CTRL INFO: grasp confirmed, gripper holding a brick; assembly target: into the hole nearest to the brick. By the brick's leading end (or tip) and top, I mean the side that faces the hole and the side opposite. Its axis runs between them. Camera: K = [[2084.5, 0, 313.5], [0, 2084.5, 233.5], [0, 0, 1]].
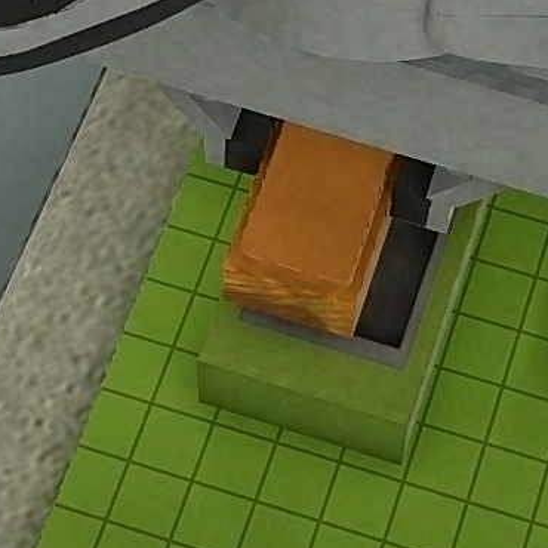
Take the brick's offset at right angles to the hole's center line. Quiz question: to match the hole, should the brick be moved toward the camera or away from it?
Away from it
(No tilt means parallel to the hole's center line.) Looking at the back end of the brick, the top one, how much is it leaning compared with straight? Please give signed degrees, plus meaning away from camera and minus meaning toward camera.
-2.0°
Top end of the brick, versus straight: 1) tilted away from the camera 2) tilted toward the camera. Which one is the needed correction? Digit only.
1
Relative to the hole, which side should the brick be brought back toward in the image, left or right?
Right
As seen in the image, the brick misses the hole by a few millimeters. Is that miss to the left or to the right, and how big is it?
To the left, 10.3 mm
